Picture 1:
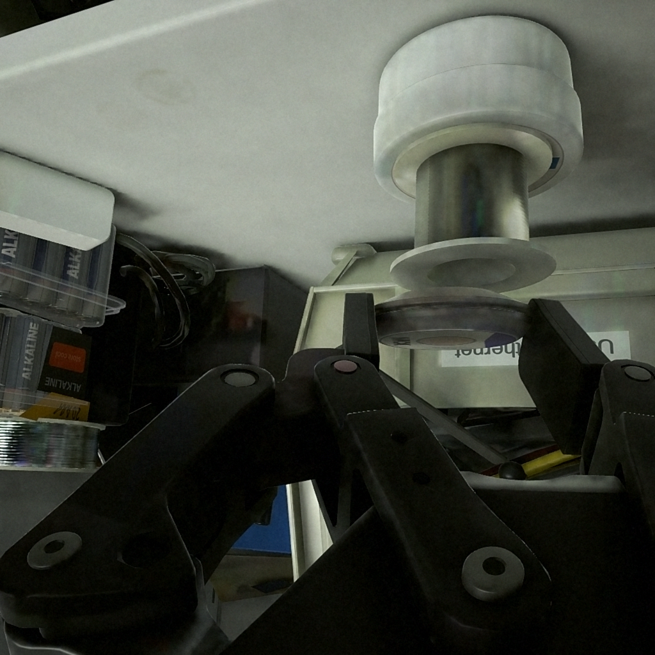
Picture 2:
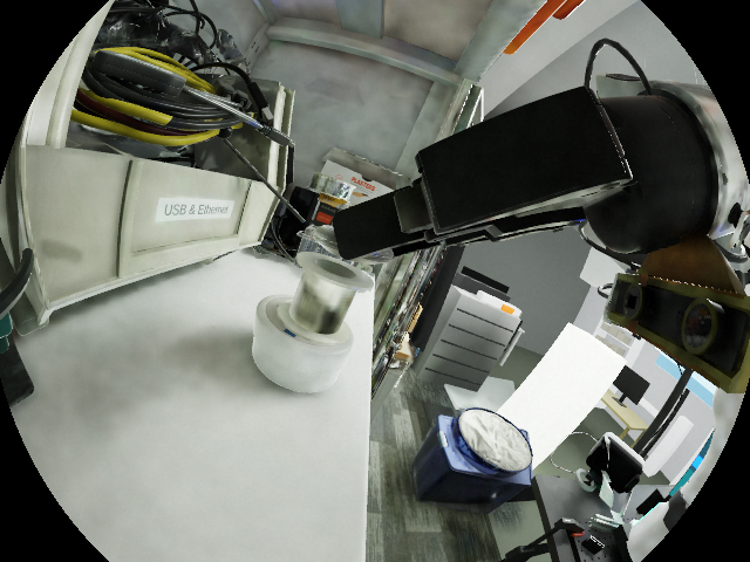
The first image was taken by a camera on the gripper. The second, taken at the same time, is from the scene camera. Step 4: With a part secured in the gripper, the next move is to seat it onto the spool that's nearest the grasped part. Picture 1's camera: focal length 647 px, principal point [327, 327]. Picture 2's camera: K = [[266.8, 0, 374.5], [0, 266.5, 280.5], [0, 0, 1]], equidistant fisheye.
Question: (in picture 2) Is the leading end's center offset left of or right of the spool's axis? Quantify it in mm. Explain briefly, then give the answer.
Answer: Leading end at [350, 255], spool at [335, 267]
Gap along the axis ≈ 7.7 mm
Pushed straight on, it lands at [344, 268]
Its miss has a component of 9.2 px right
Scale that way ≈ 1.92 px/mm
Offset = 9.2 / 1.92 = 4.8 mm
=> 4.8 mm right
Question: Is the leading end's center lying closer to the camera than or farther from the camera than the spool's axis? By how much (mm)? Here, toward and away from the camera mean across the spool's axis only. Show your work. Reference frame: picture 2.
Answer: Picture 2: leading end at [350, 255], spool at [335, 267]
Picture 1: leading end at [447, 298], spool at [471, 273]
Let g be the gap along the axis, d the offset away from picture 2's camera, and s the offset to the right in picture 2
s ≈ 4.8 mm
In picture 2 it looks 8.7 mm out along the axis: 0.97 g + 0.24 d = 8.7
In picture 1 it looks -6.2 mm across the axis (right is positive): -0.97 d - 0.24 s = -6.2
Solving: g = 7.7 mm, d = 5.2 mm
=> 5.2 mm farther
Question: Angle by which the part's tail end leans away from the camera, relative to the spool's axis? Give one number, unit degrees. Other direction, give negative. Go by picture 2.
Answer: +1
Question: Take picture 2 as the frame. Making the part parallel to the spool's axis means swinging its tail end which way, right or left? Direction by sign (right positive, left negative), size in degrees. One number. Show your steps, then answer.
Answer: Leading end at [350, 255]
10 mm back along its center line: [355, 237]
If it were straight, that would be at [357, 237]
The difference has a component of 1.4 px left
At about 1.93 px/mm, that's 1.4 / 1.93 = 0.7 mm
Its tail end leans asin(0.7 / 10) = 4° that way, so its leading end points right
=> +4
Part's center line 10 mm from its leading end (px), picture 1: [447, 336]
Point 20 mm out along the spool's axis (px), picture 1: [472, 346]
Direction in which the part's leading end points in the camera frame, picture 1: [0.02, -0.99, 0.17]
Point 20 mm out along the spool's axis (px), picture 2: [349, 231]
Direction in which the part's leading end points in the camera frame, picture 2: [-0.31, 0.92, 0.23]
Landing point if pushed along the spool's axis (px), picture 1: [446, 270]
